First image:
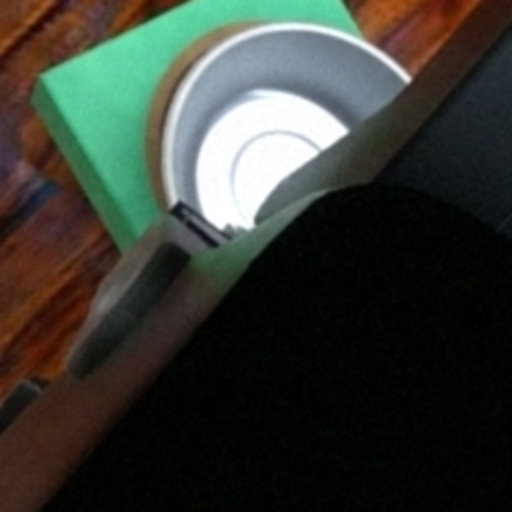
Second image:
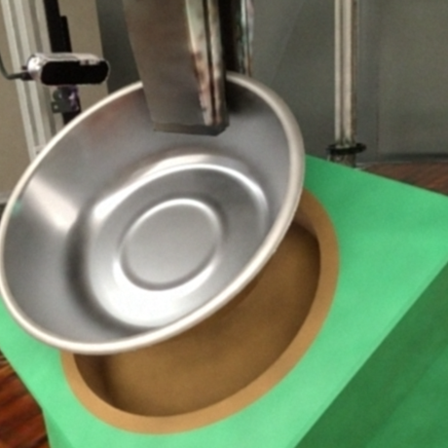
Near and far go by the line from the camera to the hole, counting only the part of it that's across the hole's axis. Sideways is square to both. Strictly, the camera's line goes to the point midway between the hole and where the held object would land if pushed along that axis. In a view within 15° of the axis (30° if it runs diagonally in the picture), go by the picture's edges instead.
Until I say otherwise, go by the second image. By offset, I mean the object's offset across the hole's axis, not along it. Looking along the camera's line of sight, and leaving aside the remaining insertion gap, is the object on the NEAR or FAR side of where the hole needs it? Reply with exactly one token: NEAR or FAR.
FAR
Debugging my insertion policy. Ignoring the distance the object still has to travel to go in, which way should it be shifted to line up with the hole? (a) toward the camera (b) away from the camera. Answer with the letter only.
a
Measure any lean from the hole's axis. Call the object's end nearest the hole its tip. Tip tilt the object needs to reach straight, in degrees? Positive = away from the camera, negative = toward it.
-7°
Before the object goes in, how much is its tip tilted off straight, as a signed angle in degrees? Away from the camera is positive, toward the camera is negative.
+7°
